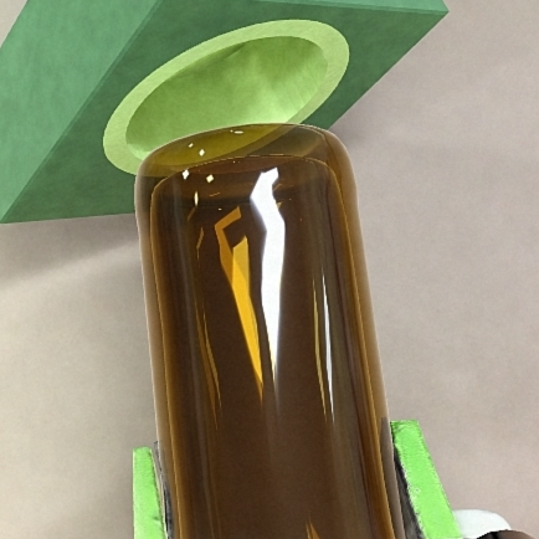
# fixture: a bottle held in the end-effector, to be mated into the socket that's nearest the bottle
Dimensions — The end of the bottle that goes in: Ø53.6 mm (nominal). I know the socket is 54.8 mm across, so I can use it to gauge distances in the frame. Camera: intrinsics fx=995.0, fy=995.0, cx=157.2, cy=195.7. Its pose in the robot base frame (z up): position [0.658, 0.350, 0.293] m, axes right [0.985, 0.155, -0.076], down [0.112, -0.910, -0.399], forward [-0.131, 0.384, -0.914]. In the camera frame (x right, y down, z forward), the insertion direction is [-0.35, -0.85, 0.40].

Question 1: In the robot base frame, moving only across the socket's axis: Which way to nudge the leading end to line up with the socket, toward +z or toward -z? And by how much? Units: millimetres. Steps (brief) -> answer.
Move to the right ≈ 2.1 mm, along [0.86, 0.48, 0.19]
Move away from the viewer ≈ 3.1 mm, along [0.16, 0.09, -0.98]
z: 2.1 × 0.19 + 3.1 × -0.98 = -2.6 mm
Answer: -z, 2.6 mm
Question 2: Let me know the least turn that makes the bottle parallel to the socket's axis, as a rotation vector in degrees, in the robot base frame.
[-9, -5, 16]
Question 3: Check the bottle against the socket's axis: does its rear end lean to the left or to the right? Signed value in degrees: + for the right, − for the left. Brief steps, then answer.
Leading end at x=239, y=151
50 mm back along its center line: x=263, y=355
If it were straight, that would be at x=324, y=335
The difference has a component of 64.3 px to the left
At about 4.38 px/mm, that's 64.3 / 4.38 = 14.7 mm
Its rear end leans asin(14.7 / 50) = 17° that way, so its leading end points to the right
Answer: -17
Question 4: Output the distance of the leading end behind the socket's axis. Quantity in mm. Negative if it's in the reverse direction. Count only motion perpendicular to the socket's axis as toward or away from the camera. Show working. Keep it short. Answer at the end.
Leading end at x=239, y=151, socket at x=227, y=105
Gap along the axis ≈ 14.2 mm
Pushed straight in, it lands at x=217, y=104
Its miss has a component of 5.5 px toward the viewer
Scale that way ≈ 1.79 px/mm
Offset = 5.5 / 1.79 = 3.1 mm
Answer: -3.1
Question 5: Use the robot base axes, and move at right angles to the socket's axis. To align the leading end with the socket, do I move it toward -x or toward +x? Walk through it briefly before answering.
Move to the right ≈ 2.1 mm, along [0.86, 0.48, 0.19]
Move away from the viewer ≈ 3.1 mm, along [0.16, 0.09, -0.98]
x: 2.1 × 0.86 + 3.1 × 0.16 = 2.3 mm
Answer: +x
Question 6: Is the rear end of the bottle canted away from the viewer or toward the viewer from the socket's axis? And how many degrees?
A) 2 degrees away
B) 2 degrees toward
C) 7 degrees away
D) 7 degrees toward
C
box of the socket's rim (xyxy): [125, 36, 327, 164]
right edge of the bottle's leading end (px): x=339, y=135
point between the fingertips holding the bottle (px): x=272, y=456
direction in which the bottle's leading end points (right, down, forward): [-0.10, -0.96, 0.24]
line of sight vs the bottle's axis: 74 degrees
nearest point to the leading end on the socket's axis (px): x=249, y=151
